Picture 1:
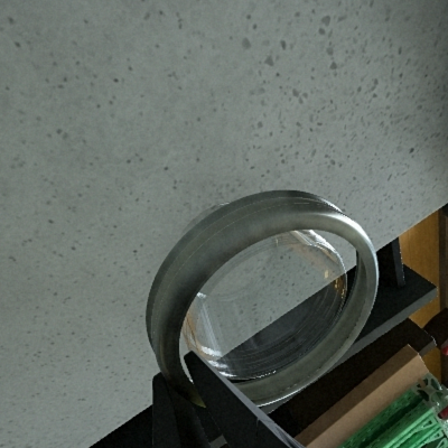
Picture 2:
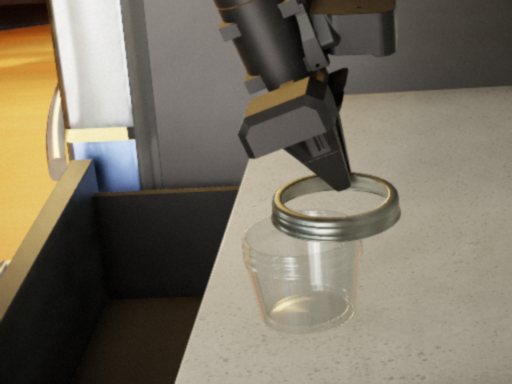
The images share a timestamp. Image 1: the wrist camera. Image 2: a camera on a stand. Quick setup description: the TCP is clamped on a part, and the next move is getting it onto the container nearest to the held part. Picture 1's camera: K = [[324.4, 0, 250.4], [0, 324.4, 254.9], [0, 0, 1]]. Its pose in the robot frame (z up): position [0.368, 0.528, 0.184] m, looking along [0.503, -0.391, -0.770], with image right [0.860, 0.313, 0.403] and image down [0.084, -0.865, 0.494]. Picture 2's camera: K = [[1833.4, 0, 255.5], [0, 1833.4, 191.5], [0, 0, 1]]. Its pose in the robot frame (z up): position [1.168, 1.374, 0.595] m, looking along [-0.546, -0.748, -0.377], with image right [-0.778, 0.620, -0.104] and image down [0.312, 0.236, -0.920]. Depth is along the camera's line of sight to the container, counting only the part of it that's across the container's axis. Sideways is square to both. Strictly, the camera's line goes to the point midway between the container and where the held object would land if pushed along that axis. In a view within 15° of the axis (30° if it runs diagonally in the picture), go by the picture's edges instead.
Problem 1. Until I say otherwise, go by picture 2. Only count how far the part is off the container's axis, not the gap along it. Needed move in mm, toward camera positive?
-2.1 mm

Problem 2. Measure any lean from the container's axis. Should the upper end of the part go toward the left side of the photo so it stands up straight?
Yes

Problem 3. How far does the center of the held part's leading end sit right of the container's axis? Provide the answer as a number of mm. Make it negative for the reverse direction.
25.4

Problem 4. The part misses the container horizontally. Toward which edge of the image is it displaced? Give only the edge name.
right

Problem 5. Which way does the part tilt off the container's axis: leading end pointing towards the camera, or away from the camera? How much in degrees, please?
away, 1°
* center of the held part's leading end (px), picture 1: x=264, y=300
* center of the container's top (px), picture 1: x=275, y=317
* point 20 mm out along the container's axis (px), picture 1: x=297, y=347
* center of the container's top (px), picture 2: x=300, y=232
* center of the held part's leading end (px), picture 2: x=336, y=215
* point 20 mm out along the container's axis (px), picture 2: x=298, y=205
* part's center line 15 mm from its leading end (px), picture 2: x=334, y=195
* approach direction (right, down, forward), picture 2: [0.10, 0.92, 0.38]
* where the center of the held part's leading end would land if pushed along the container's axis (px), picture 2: x=337, y=229
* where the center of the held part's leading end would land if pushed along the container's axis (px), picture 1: x=253, y=285
